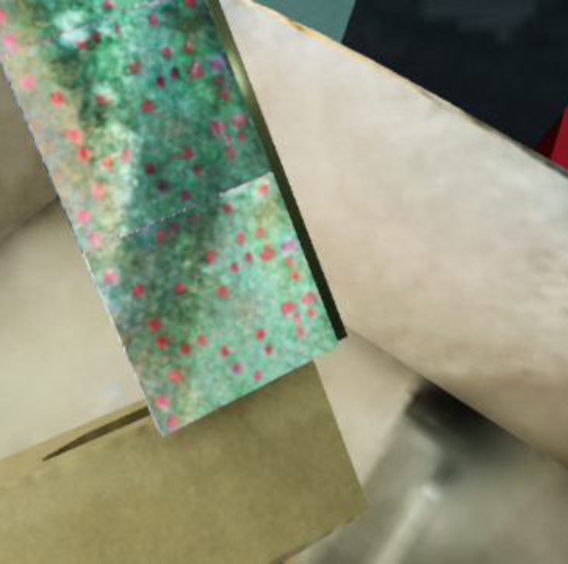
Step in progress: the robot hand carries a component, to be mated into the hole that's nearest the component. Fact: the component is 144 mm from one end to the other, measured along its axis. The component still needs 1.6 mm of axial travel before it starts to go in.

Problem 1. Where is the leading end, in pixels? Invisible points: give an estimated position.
(256, 383)
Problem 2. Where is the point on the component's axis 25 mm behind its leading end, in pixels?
(194, 230)
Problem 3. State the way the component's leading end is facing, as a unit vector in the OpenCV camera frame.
[0.39, 0.92, 0.11]
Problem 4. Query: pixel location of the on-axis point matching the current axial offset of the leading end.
(136, 405)
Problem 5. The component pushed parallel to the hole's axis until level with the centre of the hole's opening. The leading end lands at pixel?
(260, 393)
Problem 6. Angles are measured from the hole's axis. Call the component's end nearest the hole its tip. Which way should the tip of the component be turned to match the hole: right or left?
Left
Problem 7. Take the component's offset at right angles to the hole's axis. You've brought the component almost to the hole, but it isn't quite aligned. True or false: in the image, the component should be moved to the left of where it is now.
True
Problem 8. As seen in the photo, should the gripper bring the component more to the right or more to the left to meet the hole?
It should bring it more to the left.
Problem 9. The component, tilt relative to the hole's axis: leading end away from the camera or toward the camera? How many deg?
away, 6 deg
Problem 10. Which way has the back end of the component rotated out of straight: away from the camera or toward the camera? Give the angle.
Toward the camera, 6°
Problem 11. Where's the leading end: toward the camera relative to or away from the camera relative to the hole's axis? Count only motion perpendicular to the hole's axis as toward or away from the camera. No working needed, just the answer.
toward
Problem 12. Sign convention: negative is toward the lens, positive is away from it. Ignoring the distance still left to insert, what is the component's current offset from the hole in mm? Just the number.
-14.9
